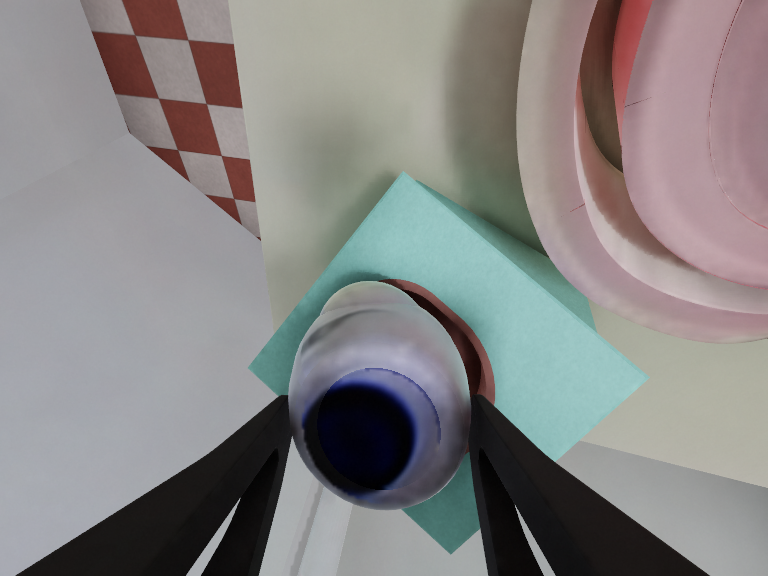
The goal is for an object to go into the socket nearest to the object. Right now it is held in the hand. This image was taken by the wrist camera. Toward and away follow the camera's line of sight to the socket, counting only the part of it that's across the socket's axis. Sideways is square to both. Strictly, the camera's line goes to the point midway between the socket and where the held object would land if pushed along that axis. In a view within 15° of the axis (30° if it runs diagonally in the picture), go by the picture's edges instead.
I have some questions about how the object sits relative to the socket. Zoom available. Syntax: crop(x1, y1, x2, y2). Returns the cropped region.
crop(210, 166, 620, 576)
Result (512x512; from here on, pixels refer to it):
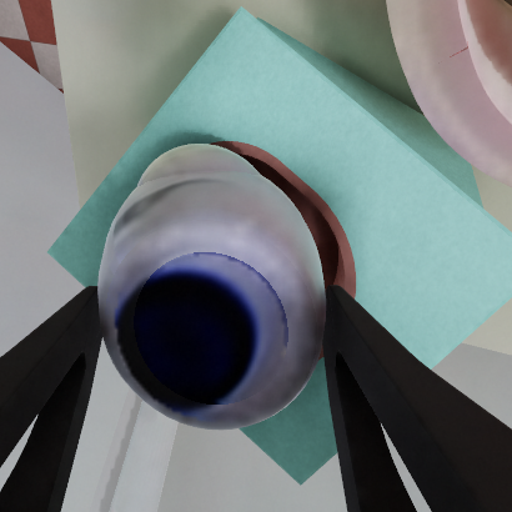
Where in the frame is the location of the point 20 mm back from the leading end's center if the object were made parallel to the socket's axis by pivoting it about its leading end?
[200, 283]
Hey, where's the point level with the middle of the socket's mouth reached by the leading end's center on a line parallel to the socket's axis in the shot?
[220, 246]
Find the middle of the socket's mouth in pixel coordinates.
[244, 262]
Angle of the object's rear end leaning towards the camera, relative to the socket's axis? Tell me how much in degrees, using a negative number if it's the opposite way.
+4
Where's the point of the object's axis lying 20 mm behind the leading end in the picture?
[213, 283]
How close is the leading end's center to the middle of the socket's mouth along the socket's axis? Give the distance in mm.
10 mm
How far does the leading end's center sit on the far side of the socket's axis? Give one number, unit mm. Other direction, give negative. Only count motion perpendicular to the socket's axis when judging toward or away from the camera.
-2
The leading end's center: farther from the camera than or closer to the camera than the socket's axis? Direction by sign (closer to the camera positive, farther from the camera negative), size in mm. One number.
+2
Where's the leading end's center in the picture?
[214, 256]
